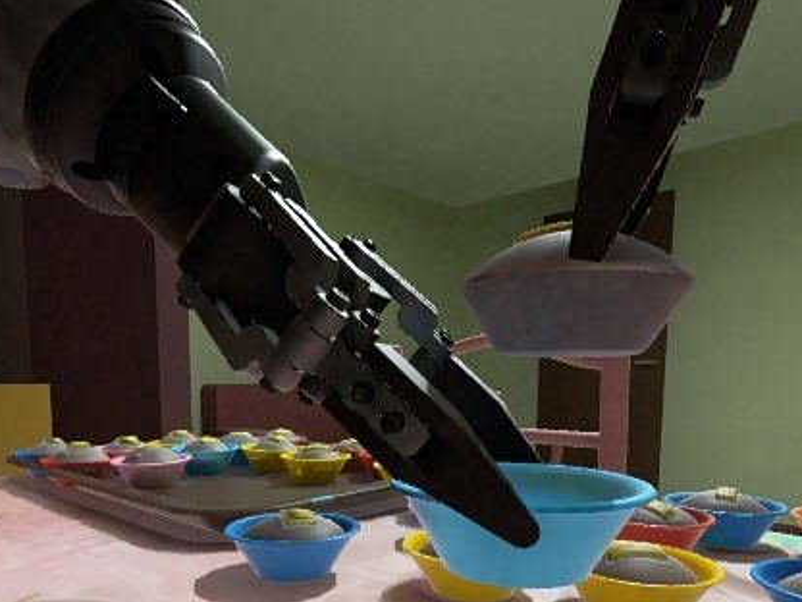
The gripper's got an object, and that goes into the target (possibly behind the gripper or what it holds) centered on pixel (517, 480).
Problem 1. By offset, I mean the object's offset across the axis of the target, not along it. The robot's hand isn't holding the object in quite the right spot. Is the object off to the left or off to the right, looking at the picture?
It's off to the right.
